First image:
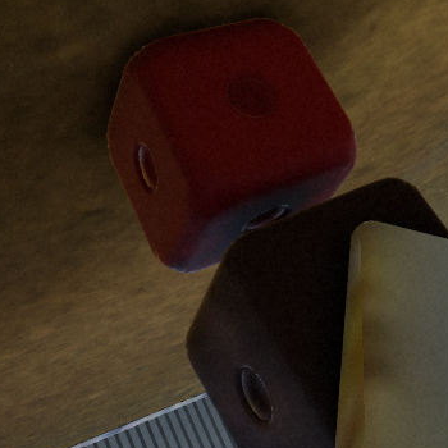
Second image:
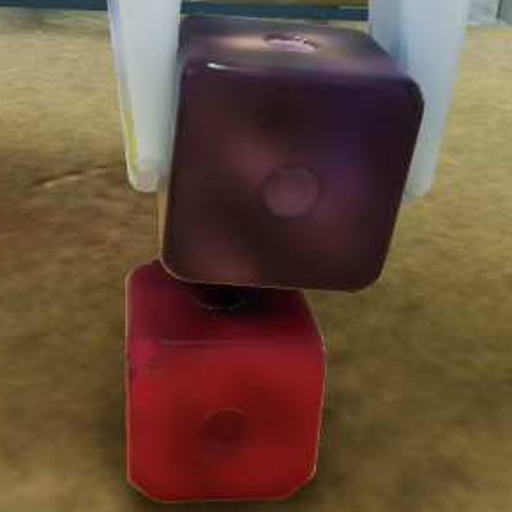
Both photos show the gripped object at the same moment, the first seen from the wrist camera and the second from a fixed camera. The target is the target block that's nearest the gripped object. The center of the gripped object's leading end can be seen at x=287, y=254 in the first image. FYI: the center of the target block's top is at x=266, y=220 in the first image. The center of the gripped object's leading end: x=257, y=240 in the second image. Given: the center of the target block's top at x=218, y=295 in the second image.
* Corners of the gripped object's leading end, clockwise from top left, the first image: x=224, y=235, x=402, y=163, x=334, y=268, x=176, y=341
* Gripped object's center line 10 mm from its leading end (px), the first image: x=319, y=304
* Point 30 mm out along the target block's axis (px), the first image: x=347, y=375
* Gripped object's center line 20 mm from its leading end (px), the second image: x=275, y=135
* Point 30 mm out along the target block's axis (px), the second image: x=225, y=134
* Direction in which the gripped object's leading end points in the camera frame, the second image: [-0.11, 0.90, 0.43]
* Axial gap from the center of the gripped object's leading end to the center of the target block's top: 9.2 mm
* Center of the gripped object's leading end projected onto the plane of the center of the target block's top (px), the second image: x=254, y=286
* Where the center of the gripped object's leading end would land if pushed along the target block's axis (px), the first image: x=263, y=207

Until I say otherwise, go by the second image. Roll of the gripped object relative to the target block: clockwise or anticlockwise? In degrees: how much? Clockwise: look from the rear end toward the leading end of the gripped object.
1° clockwise

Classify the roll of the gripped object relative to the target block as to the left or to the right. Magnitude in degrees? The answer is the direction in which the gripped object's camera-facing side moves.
1° left

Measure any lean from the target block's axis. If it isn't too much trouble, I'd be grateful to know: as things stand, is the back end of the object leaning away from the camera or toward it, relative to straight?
Toward

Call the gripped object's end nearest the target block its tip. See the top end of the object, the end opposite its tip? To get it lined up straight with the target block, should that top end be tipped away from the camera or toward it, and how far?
Away from the camera, 2 degrees.

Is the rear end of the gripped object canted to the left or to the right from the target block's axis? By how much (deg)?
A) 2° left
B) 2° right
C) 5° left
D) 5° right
D

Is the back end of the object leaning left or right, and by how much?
Right, 5°

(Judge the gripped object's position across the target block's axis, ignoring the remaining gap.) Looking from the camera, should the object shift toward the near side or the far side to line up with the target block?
Near side

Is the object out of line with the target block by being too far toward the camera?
No

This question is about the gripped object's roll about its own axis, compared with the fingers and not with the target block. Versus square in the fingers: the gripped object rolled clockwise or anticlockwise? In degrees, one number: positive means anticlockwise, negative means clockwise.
1
